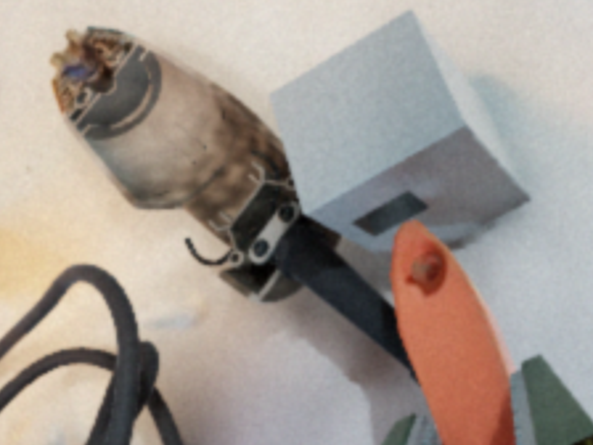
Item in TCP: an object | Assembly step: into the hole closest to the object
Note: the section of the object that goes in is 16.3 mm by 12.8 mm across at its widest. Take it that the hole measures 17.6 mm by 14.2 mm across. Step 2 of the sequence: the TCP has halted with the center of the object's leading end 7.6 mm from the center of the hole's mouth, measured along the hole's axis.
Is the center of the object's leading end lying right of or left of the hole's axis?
Right

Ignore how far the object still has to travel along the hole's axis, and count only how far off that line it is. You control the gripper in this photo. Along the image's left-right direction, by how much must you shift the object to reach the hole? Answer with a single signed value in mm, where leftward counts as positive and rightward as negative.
+4 mm

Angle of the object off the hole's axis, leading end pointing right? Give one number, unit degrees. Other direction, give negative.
2.5

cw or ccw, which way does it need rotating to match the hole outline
ccw

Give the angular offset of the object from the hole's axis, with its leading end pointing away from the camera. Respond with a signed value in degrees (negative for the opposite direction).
13.2

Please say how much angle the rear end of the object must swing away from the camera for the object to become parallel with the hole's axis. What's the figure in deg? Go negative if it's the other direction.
13.2

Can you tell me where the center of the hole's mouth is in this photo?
(391, 214)

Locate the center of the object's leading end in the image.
(414, 233)

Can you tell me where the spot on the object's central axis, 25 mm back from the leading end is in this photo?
(442, 317)

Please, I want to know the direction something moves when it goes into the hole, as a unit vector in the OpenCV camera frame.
[-0.32, -0.77, 0.56]

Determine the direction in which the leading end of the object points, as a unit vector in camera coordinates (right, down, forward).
[-0.23, -0.64, 0.73]

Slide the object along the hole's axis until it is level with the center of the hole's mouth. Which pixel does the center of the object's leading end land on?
(405, 208)

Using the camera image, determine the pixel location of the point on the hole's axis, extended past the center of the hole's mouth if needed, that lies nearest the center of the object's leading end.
(400, 239)
